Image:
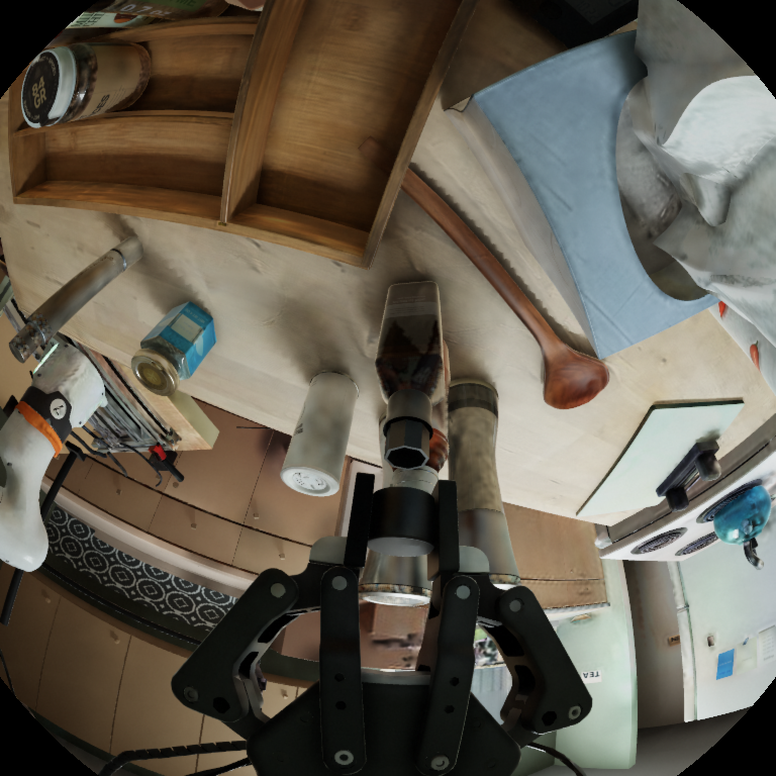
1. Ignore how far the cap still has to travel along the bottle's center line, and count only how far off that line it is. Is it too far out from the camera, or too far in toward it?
Too far in toward the camera, 12.0 mm.

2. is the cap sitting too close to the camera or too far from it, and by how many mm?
too close to the camera, 12.0 mm
